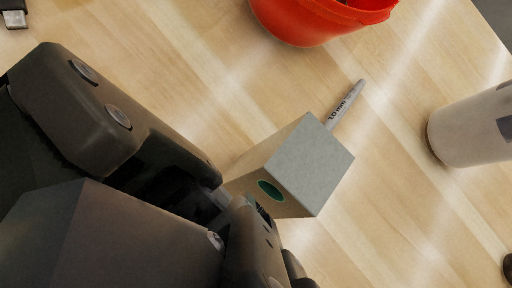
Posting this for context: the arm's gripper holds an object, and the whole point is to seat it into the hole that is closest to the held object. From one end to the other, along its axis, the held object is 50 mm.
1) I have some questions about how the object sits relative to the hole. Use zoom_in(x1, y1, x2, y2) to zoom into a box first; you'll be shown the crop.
zoom_in(220, 140, 320, 240)
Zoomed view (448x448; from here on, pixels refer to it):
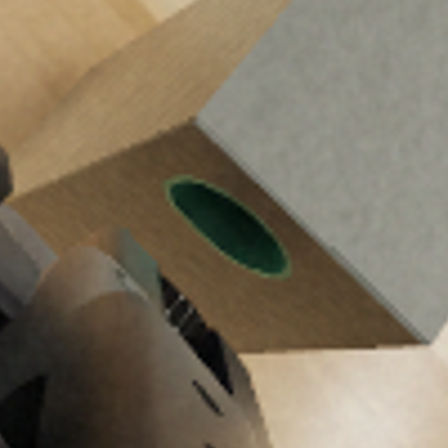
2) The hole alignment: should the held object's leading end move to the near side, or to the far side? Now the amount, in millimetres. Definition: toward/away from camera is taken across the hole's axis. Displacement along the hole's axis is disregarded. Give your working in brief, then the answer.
Leading end at [171, 302], hole at [226, 226]
Gap along the axis ≈ 10.6 mm
Pushed straight in, it lands at [228, 228]
Its miss has a component of 0.0 px to the near side
Scale that way ≈ 3.15 px/mm
Offset = 0.0 / 3.15 = 0.0 mm
=> 0.0 mm
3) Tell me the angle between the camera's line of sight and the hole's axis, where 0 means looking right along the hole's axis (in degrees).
70 degrees
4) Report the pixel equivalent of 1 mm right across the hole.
9.1
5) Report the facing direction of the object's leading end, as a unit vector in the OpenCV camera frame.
[0.70, -0.61, 0.38]
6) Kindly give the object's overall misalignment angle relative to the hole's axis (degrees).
7 degrees
